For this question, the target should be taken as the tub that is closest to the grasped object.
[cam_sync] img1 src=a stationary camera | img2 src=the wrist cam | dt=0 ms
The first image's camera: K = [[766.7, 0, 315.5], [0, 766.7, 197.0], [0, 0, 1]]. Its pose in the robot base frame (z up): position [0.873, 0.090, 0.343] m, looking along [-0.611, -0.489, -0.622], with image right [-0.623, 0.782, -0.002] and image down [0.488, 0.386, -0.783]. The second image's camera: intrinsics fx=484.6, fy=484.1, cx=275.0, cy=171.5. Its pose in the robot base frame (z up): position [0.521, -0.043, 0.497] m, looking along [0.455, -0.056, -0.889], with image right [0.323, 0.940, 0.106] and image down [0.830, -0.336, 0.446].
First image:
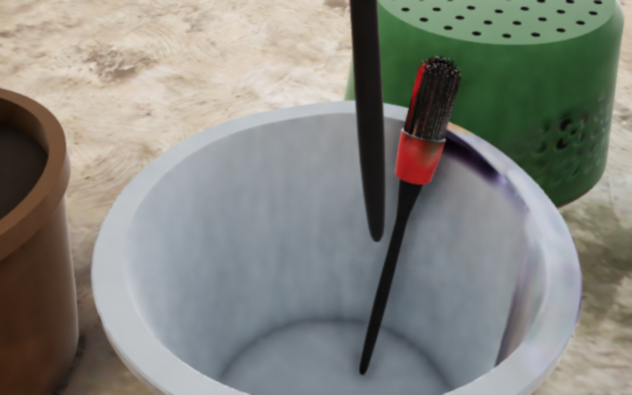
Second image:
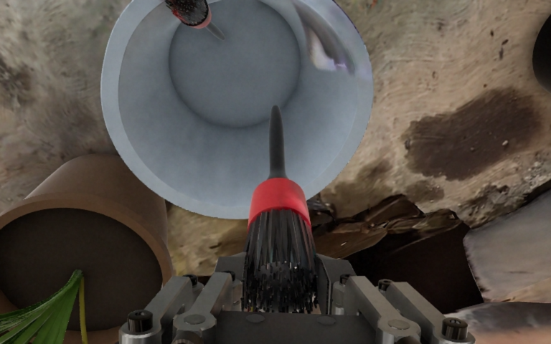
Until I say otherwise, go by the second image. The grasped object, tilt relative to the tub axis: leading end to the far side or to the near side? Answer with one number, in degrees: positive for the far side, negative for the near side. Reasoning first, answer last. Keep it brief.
Leading end at (275, 107)
50 mm back along its center line: (276, 132)
If it were straight, that would be at (282, 129)
The difference has a component of 1.6 px to the far side
At about 1.26 px/mm, that's 1.6 / 1.26 = 1.3 mm
Its tail end leans asin(1.3 / 50) = 1° that way, so its leading end points to the near side
Answer: -1
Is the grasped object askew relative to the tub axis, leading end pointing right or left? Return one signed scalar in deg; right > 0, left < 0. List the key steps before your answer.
Leading end at (275, 107)
50 mm back along its center line: (276, 132)
If it were straight, that would be at (282, 129)
The difference has a component of 6.7 px left
At about 1.36 px/mm, that's 6.7 / 1.36 = 4.9 mm
Its tail end leans asin(4.9 / 50) = 6° that way, so its leading end points right
Answer: 6
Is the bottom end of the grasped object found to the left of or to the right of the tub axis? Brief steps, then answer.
Leading end at (275, 107), tub at (241, 103)
Gap along the axis ≈ 17.5 mm
Pushed straight in, it lands at (273, 100)
Its miss has a component of 31.8 px right
Scale that way ≈ 1.17 px/mm
Offset = 31.8 / 1.17 = 27.2 mm
Answer: Right
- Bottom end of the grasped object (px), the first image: (377, 238)
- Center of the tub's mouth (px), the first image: (338, 235)
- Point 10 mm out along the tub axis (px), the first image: (338, 219)
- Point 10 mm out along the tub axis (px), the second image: (241, 107)
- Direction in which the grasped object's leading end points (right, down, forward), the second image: [-0.01, -0.49, 0.87]
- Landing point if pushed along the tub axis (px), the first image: (375, 267)
